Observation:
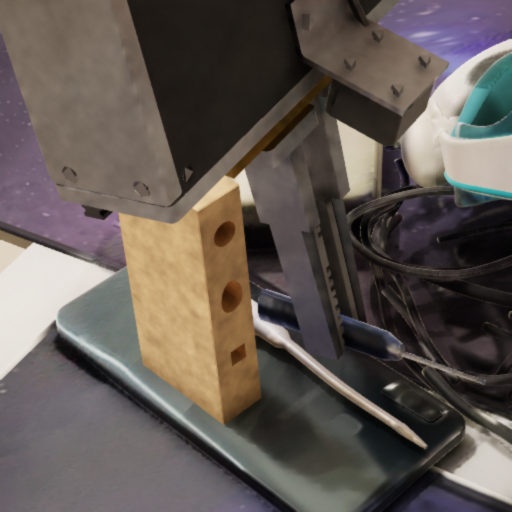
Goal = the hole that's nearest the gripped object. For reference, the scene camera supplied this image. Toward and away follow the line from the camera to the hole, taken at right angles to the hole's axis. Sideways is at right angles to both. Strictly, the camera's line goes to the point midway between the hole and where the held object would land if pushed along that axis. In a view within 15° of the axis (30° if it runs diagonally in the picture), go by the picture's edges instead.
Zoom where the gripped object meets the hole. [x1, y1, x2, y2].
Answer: [190, 140, 430, 380]
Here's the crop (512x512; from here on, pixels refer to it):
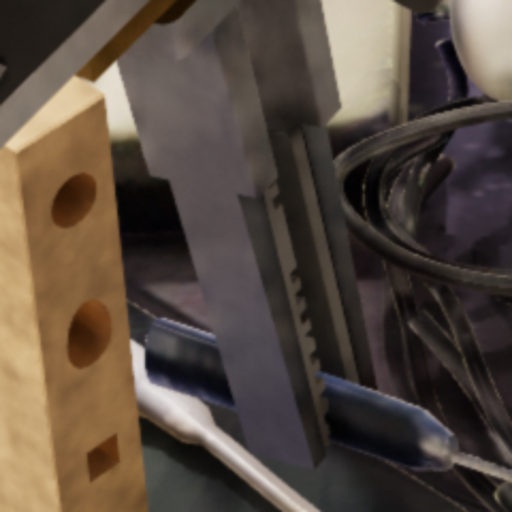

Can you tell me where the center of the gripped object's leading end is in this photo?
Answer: [155, 348]

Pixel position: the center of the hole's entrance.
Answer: [89, 333]

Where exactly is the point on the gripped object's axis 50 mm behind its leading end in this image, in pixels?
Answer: [425, 440]

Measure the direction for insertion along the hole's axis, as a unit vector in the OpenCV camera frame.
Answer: [-0.68, -0.43, 0.59]

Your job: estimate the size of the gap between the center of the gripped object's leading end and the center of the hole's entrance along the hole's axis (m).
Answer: 0.0170 m

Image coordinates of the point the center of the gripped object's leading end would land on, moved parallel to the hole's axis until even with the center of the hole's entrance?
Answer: [84, 302]

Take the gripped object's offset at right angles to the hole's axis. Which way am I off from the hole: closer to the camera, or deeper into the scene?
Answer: Closer to the camera.

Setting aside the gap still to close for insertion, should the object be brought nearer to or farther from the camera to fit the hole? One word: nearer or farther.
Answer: farther

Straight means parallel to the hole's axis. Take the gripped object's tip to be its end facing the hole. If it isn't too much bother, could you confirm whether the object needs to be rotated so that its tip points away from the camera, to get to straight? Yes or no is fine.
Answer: Yes

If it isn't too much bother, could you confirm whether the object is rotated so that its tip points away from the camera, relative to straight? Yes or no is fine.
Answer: No

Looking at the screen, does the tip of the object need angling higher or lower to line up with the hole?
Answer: Higher

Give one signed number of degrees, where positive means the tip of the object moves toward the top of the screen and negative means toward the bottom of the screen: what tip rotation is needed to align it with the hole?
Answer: 13

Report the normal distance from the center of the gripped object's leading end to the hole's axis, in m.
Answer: 0.0070 m
